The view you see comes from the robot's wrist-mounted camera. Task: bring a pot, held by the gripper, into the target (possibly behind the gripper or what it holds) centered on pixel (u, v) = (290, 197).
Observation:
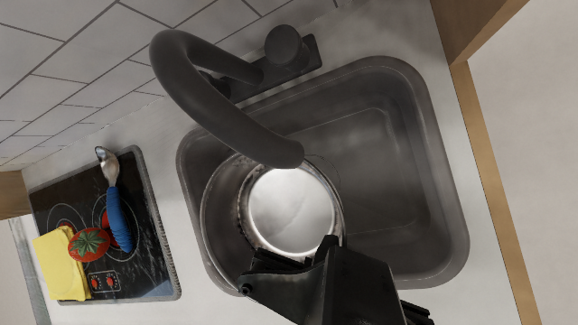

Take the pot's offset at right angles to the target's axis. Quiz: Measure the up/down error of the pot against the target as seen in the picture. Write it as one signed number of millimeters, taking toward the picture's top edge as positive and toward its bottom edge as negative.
-12.6 mm
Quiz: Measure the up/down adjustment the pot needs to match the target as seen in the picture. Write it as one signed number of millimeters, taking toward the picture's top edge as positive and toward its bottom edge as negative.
+12.6 mm
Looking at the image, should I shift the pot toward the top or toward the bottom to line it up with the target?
Shift it toward the top of the image.
